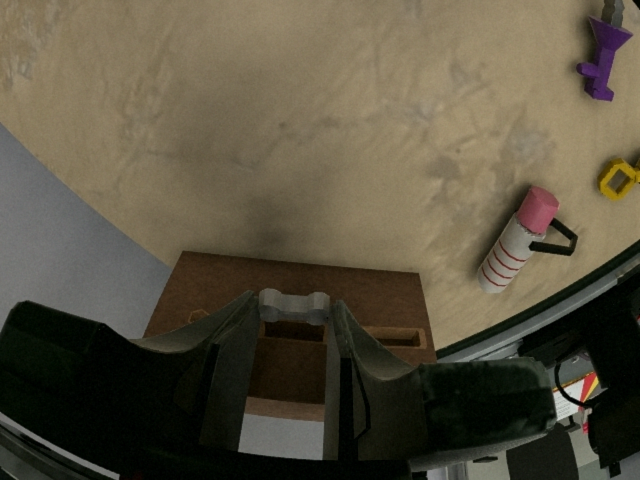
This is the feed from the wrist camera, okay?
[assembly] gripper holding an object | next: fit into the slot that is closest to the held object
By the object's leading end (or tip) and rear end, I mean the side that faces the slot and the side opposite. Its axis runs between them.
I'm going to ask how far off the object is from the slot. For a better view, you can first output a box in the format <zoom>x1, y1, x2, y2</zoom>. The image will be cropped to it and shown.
<zoom>240, 270, 350, 380</zoom>
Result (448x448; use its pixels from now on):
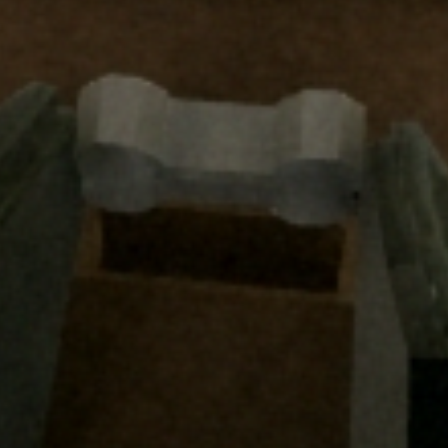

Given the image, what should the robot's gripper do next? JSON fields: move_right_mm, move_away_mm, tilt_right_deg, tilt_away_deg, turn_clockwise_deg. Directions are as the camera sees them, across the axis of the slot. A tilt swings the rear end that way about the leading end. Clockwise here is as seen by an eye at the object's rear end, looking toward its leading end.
{"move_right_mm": 0.1, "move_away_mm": 0.4, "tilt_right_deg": 1, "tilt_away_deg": 10, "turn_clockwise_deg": 2}

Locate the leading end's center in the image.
[219, 184]

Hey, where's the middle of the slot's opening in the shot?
[218, 247]

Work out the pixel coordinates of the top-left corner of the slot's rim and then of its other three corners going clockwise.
[99, 199], [347, 223], [343, 294], [86, 268]

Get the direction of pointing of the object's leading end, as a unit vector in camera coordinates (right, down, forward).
[-0.08, 0.62, 0.78]

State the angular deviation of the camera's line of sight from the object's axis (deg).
24

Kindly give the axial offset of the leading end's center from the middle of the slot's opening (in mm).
15.0

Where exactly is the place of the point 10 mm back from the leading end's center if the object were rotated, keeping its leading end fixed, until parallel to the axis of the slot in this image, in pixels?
[220, 134]

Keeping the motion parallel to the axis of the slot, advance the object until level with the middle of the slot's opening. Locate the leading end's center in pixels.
[217, 249]

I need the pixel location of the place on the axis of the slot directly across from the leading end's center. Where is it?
[220, 181]
